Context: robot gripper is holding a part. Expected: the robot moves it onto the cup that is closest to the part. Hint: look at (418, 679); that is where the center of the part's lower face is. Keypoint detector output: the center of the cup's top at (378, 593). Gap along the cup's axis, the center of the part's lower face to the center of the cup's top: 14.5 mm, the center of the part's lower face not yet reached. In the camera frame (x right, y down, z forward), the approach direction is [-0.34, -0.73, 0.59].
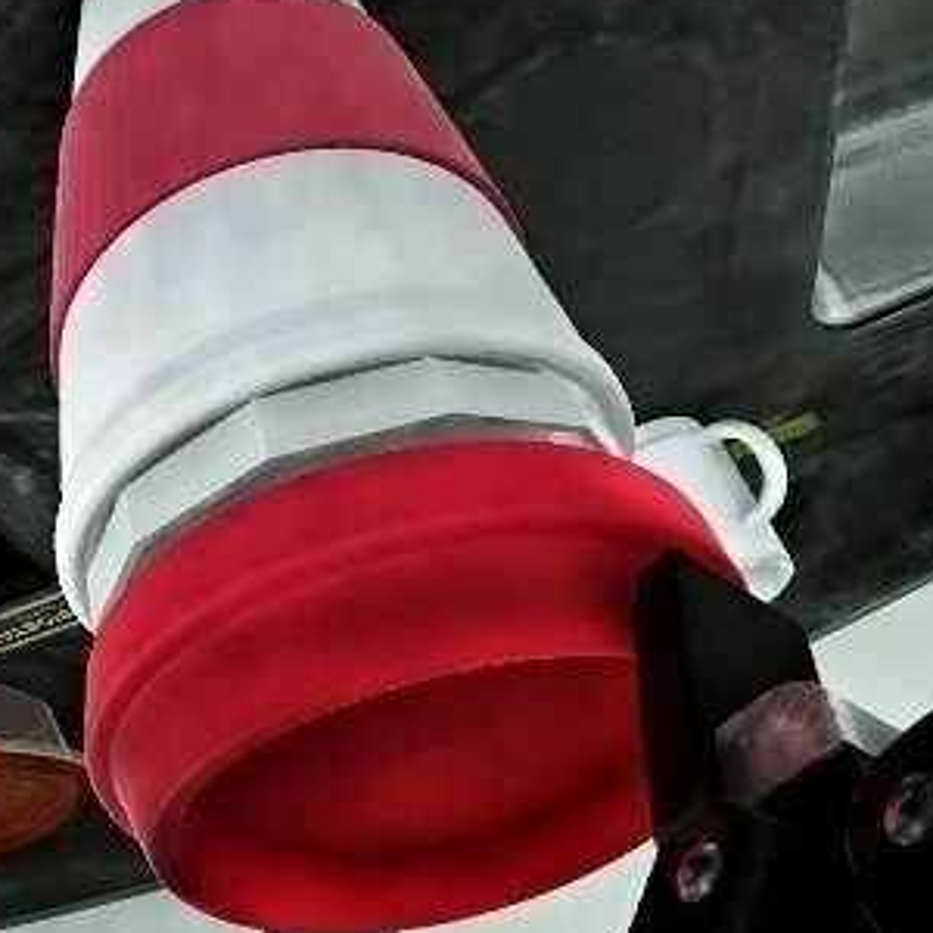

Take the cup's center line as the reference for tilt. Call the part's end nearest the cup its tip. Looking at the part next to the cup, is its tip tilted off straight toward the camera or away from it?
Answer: Its tip is tilted off away from the camera.

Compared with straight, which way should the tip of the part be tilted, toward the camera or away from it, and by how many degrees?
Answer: Toward the camera, 11°

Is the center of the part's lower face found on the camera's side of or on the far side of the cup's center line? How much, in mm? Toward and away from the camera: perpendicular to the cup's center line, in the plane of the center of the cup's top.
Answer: Far side, 0.1 mm

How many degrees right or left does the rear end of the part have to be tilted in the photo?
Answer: 3° right.

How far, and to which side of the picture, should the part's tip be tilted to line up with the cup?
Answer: 3° to the left

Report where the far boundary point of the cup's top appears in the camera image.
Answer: (410, 686)

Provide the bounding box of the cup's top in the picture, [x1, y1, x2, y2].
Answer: [99, 417, 633, 711]

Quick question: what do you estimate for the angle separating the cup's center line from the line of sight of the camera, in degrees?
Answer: 64°

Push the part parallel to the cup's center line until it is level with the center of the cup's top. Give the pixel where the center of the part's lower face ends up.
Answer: (387, 591)

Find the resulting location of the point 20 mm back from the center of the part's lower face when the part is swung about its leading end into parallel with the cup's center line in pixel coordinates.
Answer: (465, 811)
